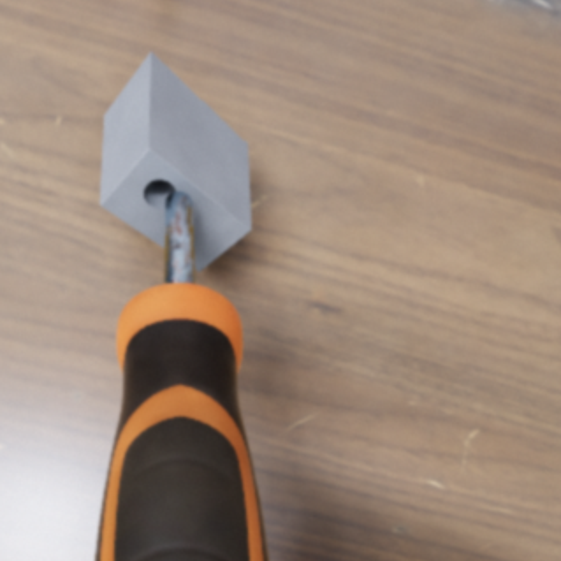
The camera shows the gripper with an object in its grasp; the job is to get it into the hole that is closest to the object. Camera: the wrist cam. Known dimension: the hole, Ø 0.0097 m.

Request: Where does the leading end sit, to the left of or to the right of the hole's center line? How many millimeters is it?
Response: Right, 5.5 mm
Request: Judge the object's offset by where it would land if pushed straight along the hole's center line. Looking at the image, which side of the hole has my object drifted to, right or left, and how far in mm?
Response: Right, 5.5 mm
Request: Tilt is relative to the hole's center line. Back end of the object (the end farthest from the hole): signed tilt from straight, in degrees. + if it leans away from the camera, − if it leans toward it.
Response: -8.5°
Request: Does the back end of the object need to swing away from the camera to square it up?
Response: Yes
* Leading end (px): (179, 204)
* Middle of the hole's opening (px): (160, 194)
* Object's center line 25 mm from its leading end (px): (179, 264)
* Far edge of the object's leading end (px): (178, 217)
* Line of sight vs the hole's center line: 42.4 deg
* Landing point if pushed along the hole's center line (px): (179, 199)
